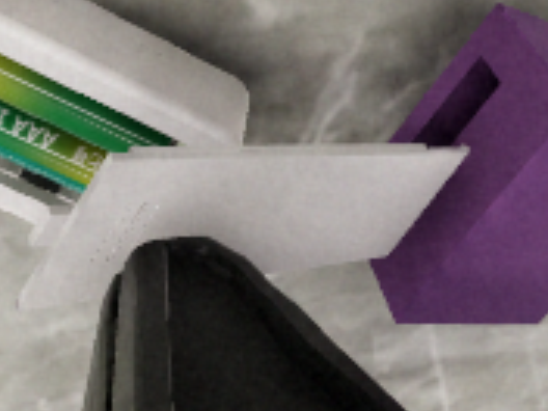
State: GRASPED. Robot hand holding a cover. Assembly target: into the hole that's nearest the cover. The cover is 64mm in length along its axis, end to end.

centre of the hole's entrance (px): [441, 129]
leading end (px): [429, 200]
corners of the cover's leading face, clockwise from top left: [466, 145], [472, 153], [393, 254], [387, 246]
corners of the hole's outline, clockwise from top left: [481, 54], [501, 83], [402, 204], [386, 173]
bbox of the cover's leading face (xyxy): [387, 145, 472, 254]
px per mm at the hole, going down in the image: 6.1
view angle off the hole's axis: 45°
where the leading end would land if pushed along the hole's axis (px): [440, 202]
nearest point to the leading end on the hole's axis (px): [430, 127]
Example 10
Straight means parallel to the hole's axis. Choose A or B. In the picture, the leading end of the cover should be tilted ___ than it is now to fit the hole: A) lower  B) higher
A
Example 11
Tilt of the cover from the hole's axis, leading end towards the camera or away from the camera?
away
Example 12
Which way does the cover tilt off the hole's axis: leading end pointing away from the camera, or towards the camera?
away
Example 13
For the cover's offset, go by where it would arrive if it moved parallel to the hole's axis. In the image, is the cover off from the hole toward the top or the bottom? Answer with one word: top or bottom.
bottom
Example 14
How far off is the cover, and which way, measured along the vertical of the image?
11.3 mm toward the bottom
